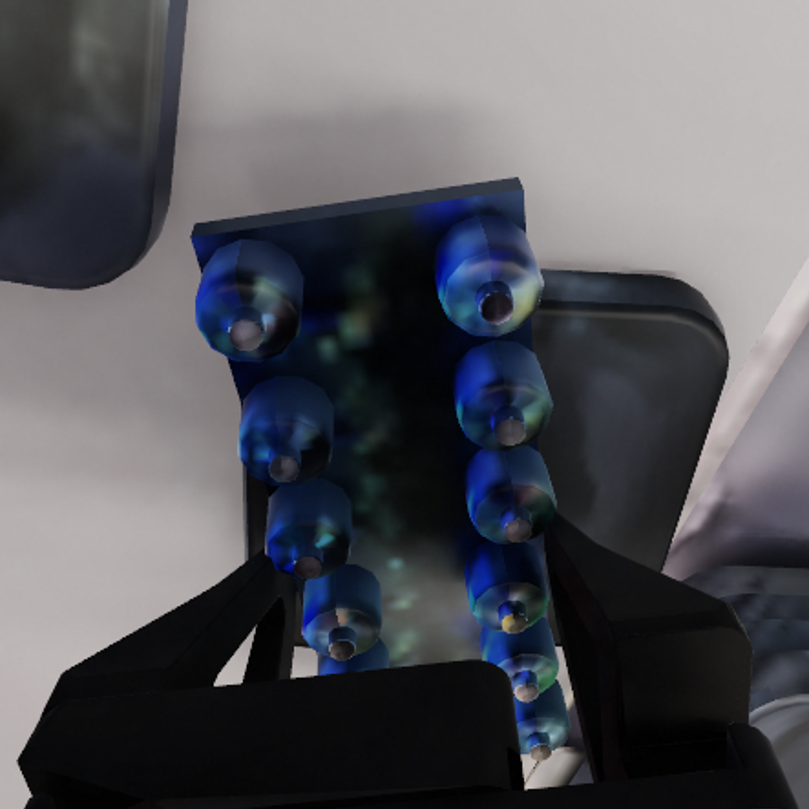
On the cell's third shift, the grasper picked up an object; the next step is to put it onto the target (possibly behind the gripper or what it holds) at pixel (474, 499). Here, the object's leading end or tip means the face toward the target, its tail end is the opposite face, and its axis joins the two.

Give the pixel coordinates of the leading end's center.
(412, 517)

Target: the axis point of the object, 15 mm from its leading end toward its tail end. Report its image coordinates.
(417, 562)

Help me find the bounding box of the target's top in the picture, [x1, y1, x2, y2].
[240, 286, 752, 652]

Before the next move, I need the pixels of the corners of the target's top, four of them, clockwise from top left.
(240, 286), (752, 309), (639, 649), (248, 652)

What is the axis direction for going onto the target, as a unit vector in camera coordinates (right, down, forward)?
[-0.09, -0.55, 0.83]

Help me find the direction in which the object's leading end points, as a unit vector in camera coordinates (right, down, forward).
[-0.09, -0.58, 0.81]

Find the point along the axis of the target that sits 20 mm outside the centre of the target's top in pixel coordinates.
(485, 553)

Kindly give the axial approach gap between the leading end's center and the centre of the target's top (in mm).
9 mm

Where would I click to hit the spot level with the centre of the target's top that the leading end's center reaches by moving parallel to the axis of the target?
(409, 494)

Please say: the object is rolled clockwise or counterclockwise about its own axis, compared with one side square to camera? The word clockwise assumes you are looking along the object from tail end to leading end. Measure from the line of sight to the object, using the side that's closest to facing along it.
Counterclockwise

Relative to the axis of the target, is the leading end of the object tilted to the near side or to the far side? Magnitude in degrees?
Near side, 2 degrees

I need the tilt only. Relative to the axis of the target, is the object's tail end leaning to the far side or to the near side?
Far side

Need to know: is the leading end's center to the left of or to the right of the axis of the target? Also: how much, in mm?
Left, 16 mm

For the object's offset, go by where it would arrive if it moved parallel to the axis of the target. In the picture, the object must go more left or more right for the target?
More right

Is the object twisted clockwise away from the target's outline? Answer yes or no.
No

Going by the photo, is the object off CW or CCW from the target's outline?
It's off 12° CCW.

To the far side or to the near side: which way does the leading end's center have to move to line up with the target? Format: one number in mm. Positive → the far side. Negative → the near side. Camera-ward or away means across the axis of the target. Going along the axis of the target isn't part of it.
5

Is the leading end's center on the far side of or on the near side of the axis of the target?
Near side
